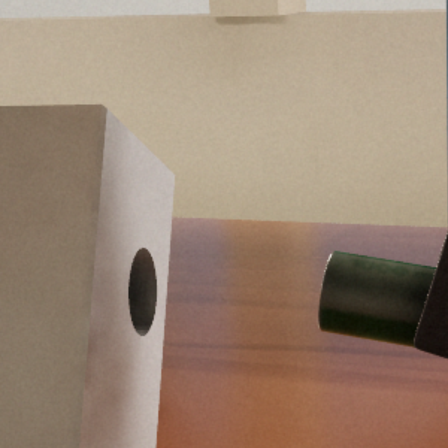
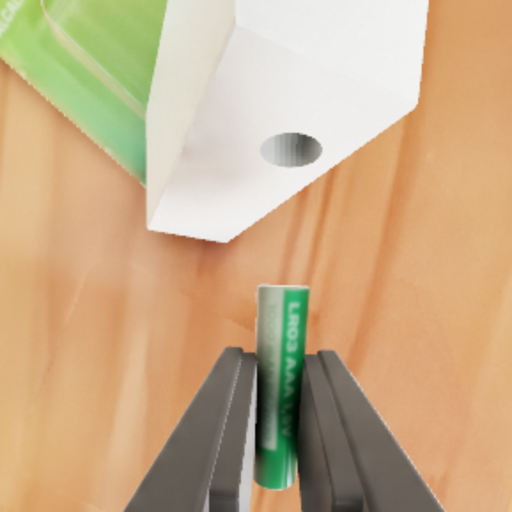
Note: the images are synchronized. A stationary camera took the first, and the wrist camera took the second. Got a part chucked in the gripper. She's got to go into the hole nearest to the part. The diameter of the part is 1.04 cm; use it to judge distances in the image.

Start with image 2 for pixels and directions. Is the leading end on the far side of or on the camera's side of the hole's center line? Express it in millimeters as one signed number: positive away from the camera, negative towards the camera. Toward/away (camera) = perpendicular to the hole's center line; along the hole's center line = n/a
0

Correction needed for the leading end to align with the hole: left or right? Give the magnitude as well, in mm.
0 mm

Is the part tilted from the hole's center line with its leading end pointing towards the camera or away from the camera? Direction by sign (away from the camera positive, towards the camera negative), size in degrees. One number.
-9

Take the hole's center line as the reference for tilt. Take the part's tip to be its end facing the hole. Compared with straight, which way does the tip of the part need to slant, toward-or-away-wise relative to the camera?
Away from the camera
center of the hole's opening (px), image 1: (143, 291)
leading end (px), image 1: (325, 290)
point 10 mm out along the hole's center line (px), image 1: (217, 292)
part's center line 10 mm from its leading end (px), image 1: (402, 303)
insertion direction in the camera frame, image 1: [-0.98, -0.01, 0.18]
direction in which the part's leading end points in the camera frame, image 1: [-0.98, -0.17, 0.12]
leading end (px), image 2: (283, 285)
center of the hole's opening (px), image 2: (290, 151)
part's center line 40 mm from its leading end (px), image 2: (274, 465)
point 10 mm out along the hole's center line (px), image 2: (287, 209)
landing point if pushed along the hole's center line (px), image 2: (290, 150)
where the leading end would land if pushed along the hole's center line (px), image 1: (142, 288)

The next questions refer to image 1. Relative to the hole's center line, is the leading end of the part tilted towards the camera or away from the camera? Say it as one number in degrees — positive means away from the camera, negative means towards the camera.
-3

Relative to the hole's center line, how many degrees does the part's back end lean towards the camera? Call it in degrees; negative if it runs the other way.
-3

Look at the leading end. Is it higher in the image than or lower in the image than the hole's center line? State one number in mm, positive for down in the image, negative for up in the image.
0

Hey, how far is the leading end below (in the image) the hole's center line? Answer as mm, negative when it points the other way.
0
